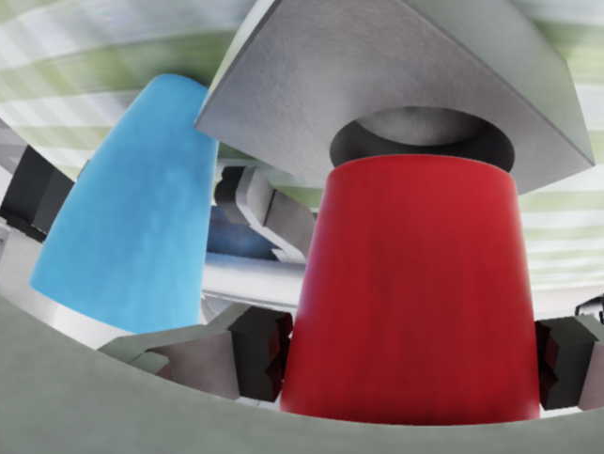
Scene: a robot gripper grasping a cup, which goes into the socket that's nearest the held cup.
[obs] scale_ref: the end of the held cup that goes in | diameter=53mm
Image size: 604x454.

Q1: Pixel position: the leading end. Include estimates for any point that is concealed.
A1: (421, 181)
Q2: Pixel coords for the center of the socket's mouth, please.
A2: (421, 164)
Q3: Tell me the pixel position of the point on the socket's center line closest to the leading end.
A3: (420, 198)
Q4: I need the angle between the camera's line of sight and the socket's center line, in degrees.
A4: 60°
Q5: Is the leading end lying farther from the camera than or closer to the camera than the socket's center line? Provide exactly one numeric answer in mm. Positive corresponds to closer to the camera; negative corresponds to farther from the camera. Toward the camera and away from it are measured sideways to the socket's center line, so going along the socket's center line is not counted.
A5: 11
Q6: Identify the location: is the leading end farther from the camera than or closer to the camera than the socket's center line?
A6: Closer
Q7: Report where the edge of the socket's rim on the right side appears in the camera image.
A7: (512, 166)
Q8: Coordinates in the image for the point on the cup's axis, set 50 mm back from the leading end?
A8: (411, 380)
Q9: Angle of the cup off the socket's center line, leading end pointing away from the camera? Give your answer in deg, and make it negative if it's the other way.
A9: -13
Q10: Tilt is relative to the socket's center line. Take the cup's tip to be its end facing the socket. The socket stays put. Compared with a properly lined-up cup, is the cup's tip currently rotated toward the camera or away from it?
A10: The tip is rotated 13° toward the camera.
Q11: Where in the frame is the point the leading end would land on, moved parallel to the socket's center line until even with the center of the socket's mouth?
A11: (422, 144)
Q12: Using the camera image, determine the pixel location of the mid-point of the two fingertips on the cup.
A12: (412, 345)
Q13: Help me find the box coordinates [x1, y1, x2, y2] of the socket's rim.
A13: [329, 106, 514, 202]
